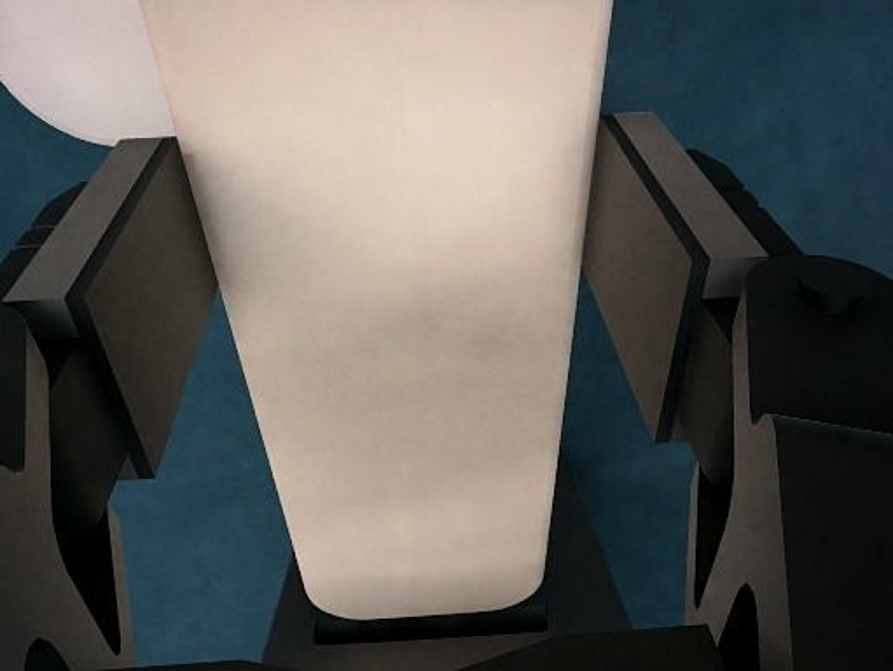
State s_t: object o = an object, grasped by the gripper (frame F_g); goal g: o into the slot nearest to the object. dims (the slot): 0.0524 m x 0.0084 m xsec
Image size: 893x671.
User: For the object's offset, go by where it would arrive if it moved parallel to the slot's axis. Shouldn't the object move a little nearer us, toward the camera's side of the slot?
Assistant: Yes
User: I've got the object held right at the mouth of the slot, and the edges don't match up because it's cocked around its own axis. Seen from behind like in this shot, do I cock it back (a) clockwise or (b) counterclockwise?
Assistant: a
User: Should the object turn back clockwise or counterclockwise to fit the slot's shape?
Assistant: clockwise
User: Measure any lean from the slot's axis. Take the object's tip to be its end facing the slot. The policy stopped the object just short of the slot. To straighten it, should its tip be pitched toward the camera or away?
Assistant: Its tip should be pitched toward the camera.
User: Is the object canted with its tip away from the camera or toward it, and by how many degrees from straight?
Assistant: Tip away from the camera, 22°
